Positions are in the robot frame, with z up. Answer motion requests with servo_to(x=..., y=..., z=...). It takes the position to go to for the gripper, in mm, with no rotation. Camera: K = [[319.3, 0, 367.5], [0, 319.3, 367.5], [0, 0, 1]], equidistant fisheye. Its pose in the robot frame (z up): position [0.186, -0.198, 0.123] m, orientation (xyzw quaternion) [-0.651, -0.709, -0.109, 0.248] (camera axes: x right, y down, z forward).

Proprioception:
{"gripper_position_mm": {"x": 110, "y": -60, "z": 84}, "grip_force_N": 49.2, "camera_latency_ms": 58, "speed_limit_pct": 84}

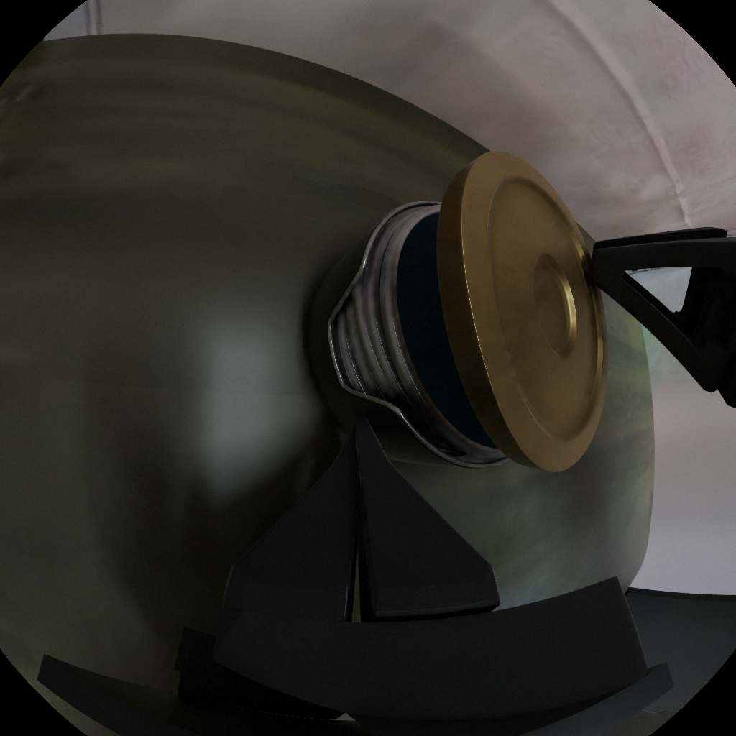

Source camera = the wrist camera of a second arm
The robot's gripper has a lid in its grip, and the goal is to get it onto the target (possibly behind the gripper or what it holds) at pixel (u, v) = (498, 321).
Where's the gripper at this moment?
{"x": 110, "y": -60, "z": 84}
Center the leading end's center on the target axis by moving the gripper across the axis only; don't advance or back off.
servo_to(x=109, y=-59, z=84)
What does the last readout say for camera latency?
58 ms
